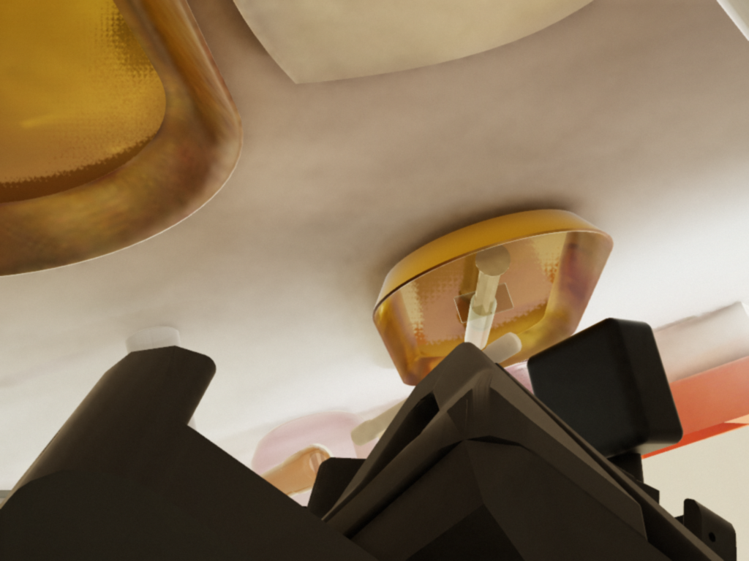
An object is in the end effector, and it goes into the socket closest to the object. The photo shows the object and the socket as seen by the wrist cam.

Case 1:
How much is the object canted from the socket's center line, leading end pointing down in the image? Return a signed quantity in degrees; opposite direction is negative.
-1

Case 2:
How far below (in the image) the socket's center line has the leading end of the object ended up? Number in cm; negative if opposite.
0.0

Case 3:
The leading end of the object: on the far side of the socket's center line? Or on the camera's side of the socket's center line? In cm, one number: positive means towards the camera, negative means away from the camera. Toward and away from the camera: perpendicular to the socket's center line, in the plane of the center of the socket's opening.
-0.2

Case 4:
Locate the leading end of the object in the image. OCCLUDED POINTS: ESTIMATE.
[358, 436]

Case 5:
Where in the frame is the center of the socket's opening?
[318, 463]

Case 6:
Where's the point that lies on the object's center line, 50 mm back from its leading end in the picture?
[513, 342]

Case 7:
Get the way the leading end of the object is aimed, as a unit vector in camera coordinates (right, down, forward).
[-0.54, 0.45, 0.71]

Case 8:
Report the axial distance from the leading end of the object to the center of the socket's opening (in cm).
1.5 cm

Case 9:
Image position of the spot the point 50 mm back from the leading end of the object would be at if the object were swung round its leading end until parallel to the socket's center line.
[511, 339]

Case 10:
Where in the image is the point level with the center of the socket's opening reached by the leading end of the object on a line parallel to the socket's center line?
[324, 458]

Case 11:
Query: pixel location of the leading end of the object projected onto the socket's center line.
[352, 442]
